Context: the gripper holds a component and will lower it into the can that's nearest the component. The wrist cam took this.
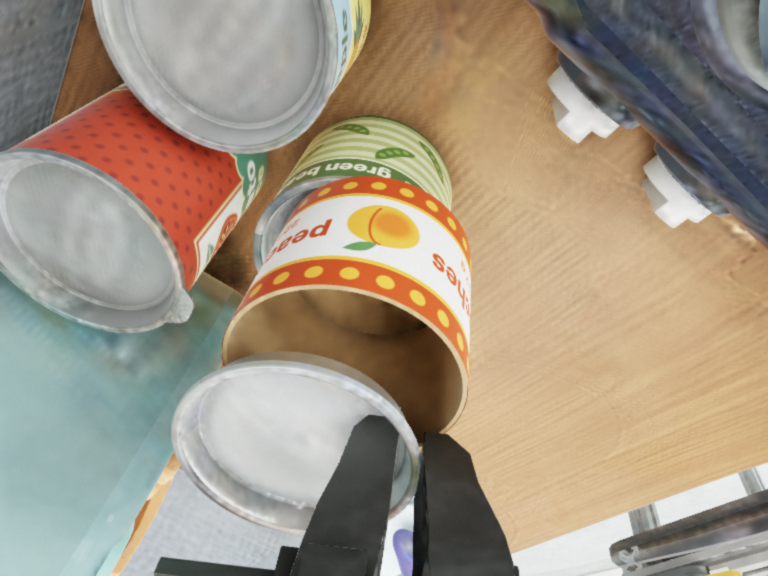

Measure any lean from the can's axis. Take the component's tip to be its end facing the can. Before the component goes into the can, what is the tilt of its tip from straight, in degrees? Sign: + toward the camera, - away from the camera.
-7°

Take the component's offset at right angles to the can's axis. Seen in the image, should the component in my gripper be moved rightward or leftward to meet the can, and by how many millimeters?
Rightward, 6.1 mm

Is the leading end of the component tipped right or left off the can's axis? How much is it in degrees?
1° left

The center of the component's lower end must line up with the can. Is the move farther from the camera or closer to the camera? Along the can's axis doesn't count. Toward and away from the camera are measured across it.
Closer

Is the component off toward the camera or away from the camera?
away from the camera
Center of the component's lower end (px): [303, 435]
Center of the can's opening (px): [342, 381]
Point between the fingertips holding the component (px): [407, 454]
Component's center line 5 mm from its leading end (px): [298, 449]
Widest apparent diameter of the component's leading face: 218 px
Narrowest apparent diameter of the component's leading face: 146 px
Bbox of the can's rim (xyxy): [227, 288, 462, 451]
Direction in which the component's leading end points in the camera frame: [0.10, -0.53, 0.84]
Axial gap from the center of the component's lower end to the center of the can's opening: 6.4 mm
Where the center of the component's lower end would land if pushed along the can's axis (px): [309, 416]
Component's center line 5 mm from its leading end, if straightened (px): [298, 450]
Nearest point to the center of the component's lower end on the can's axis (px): [337, 400]
